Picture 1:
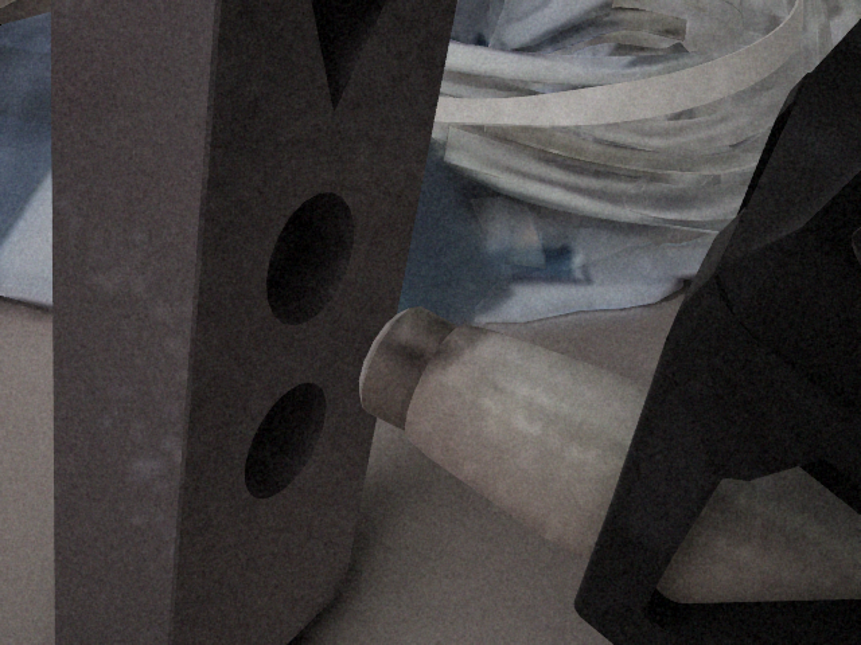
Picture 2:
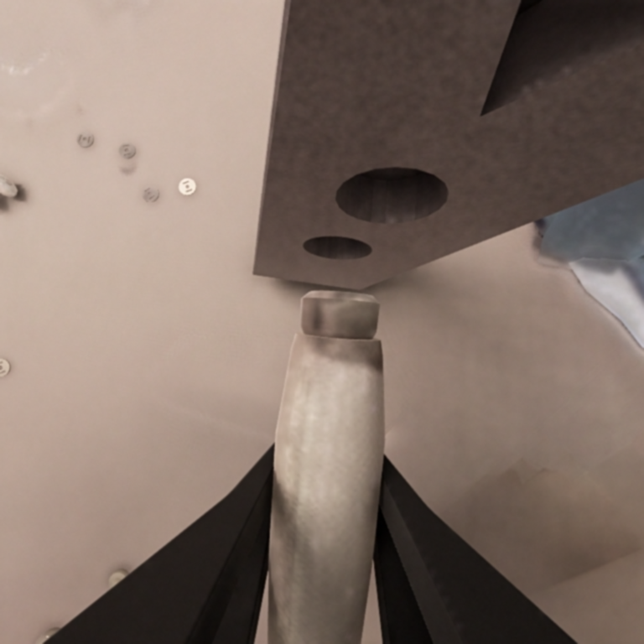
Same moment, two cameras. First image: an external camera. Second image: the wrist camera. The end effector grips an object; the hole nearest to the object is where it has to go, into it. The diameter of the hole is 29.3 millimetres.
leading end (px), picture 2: (341, 294)
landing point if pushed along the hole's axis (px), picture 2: (348, 208)
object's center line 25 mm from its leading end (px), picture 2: (334, 380)
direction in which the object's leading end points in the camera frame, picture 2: [0.08, -1.00, -0.02]
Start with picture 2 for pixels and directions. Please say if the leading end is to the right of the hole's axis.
no
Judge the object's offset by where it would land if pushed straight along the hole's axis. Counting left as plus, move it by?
-11.3 mm
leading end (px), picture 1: (386, 355)
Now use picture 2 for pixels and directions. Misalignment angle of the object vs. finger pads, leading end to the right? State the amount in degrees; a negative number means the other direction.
1
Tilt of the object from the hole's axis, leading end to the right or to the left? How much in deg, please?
0 deg
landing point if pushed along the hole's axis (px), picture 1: (282, 309)
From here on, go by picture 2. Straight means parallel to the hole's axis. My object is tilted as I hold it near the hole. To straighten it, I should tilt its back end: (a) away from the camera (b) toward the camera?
b
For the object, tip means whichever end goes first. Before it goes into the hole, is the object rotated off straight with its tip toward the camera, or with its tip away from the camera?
It's rotated with its tip toward the camera.
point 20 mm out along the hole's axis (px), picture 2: (384, 273)
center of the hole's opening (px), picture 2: (389, 200)
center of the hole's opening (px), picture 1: (313, 260)
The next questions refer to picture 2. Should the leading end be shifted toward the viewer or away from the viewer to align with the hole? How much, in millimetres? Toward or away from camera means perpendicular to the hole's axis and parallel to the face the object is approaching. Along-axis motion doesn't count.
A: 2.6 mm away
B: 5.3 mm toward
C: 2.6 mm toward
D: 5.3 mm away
B
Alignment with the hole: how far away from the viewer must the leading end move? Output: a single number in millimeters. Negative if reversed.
-5.3
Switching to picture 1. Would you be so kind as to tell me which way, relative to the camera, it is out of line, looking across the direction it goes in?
Toward the camera
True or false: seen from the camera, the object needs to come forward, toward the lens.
False
